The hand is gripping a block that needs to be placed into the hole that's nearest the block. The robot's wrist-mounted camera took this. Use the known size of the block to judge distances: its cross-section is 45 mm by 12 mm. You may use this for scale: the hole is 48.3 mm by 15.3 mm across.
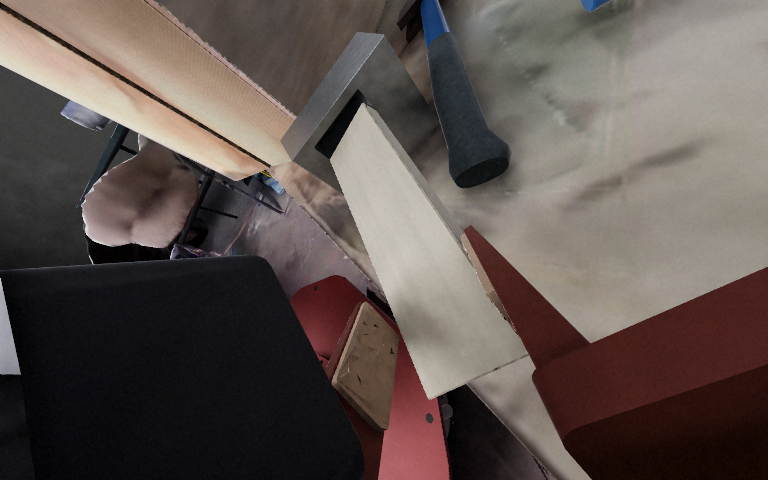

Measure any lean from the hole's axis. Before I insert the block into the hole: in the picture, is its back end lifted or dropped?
Dropped
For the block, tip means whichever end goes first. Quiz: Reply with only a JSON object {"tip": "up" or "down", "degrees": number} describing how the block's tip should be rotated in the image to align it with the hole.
{"tip": "down", "degrees": 12}
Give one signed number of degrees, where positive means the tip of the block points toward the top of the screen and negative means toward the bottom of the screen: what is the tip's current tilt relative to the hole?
12
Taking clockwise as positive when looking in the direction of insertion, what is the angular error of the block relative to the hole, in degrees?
-15°
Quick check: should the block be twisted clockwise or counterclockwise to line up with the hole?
clockwise
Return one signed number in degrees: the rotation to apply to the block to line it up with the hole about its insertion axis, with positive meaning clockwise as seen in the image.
15
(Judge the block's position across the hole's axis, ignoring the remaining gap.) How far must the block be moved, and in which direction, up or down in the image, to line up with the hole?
4.2 mm up
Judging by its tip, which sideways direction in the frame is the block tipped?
Right
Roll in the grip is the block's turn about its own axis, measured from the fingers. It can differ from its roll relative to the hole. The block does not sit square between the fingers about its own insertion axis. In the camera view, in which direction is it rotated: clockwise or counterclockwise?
Counterclockwise
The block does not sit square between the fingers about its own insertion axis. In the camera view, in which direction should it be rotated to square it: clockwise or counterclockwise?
Clockwise
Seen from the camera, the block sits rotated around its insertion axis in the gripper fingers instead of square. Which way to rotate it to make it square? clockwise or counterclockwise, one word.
clockwise
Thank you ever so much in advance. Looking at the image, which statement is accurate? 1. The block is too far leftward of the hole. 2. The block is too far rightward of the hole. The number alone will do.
2
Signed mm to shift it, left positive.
2.1 mm
